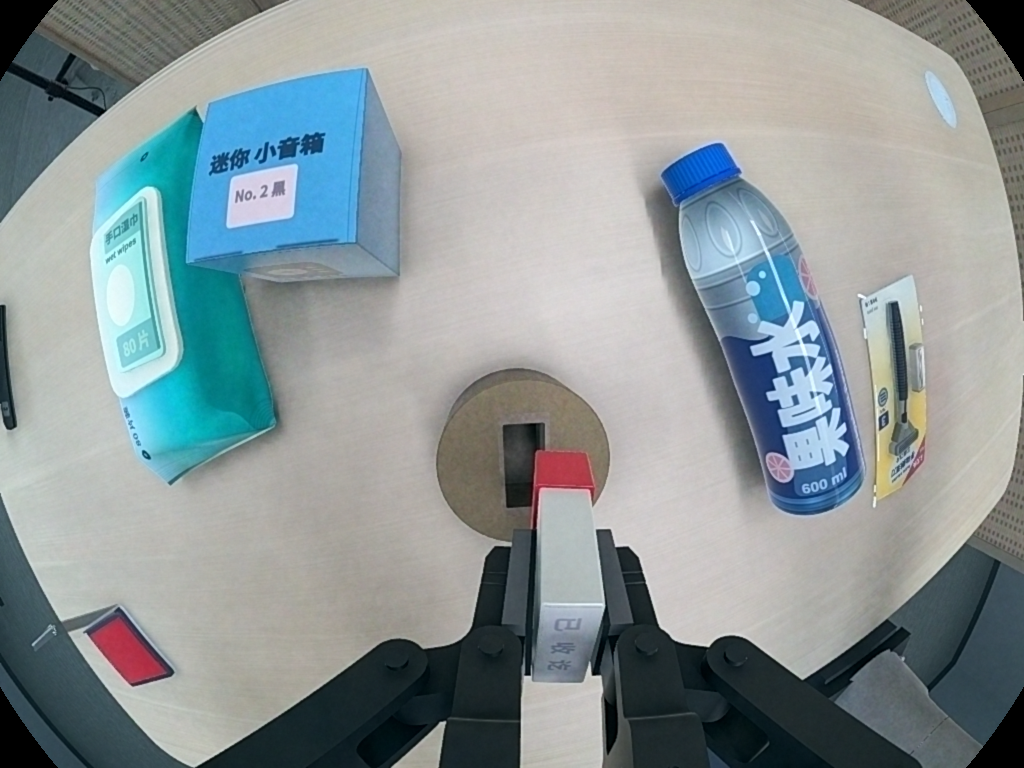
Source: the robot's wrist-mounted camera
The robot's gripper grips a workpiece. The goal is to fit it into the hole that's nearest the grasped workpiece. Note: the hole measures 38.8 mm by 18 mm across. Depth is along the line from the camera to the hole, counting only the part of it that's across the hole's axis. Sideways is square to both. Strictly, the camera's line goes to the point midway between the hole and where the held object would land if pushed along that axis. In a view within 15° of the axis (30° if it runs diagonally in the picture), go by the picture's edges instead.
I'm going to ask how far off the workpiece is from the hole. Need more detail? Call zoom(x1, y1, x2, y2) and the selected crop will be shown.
zoom(410, 330, 810, 730)
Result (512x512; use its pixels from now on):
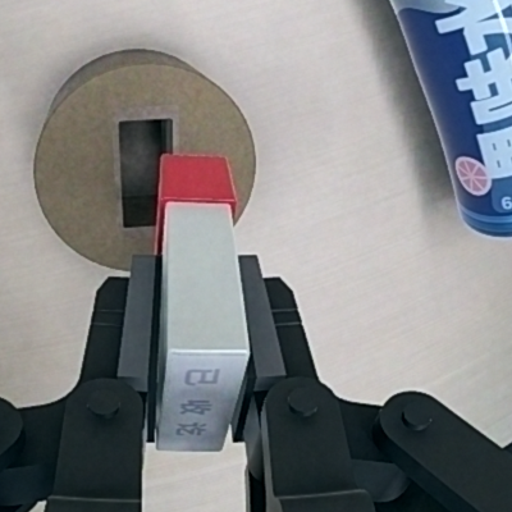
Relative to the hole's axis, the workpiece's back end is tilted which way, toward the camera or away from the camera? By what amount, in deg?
Away, 6°
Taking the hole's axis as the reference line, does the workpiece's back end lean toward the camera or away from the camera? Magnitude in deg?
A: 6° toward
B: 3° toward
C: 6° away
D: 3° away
C
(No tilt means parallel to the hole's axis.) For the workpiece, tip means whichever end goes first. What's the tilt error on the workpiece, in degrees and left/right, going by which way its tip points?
11° right
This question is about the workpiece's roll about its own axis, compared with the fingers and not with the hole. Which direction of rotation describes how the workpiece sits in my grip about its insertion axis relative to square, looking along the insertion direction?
Clockwise
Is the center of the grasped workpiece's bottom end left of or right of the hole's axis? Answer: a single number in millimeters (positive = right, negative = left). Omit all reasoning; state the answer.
+7.4
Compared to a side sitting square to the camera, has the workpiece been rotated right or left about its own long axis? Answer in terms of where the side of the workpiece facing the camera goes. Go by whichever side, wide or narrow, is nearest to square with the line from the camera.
Right
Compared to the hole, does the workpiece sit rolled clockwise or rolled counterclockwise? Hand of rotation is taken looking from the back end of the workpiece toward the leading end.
Clockwise
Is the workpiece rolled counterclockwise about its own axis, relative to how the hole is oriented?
No
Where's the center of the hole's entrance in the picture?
(147, 175)
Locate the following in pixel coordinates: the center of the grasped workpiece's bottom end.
(188, 215)
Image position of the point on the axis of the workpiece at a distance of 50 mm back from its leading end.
(196, 350)
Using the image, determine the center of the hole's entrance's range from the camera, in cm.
17.9 cm
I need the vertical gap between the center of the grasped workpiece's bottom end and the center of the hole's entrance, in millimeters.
35.5 mm
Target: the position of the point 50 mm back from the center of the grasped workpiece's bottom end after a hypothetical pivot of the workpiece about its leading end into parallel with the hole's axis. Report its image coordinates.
(234, 318)
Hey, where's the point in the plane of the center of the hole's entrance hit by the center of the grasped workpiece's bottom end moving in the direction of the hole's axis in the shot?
(170, 173)
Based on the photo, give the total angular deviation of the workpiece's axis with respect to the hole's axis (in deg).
12°
